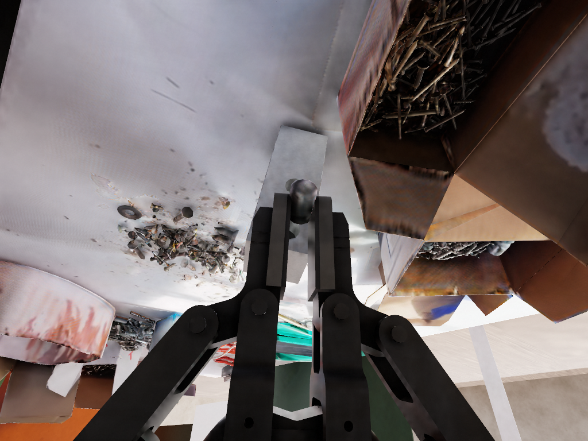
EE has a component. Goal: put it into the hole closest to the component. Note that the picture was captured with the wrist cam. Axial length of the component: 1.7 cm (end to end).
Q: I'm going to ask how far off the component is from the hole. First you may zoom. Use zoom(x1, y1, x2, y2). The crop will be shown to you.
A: zoom(190, 140, 330, 280)
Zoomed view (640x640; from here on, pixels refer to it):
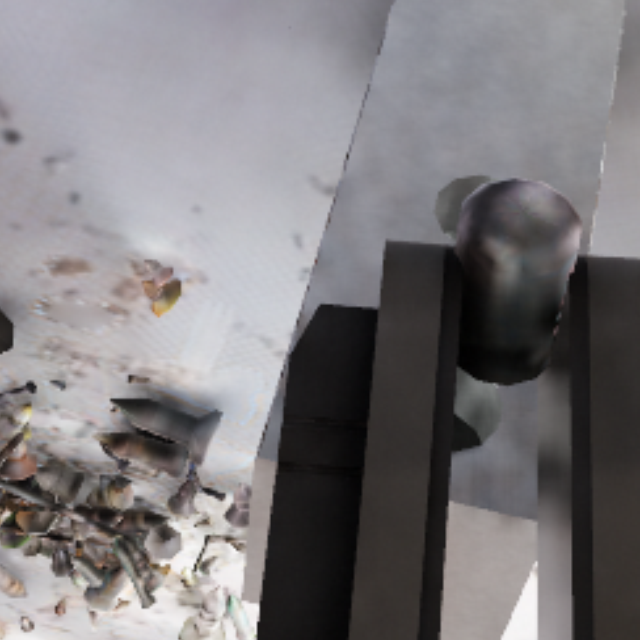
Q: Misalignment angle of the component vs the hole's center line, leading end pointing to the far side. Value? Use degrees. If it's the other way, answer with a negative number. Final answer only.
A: 1
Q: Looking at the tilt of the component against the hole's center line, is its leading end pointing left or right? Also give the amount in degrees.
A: right, 5°
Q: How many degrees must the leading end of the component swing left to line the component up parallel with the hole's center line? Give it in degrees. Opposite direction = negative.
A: 5
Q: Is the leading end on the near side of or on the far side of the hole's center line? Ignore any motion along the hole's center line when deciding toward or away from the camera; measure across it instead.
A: near side
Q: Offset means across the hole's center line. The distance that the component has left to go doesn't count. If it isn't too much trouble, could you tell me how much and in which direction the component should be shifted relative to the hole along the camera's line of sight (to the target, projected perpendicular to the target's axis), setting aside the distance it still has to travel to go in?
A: 9.4 mm away from the camera
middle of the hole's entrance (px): (445, 403)
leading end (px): (501, 339)
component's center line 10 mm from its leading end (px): (512, 268)
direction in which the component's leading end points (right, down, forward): [-0.08, 0.58, 0.81]
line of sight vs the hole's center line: 36°
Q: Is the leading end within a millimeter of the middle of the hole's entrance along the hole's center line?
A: no
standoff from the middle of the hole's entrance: 25.1 mm
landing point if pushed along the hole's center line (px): (456, 482)
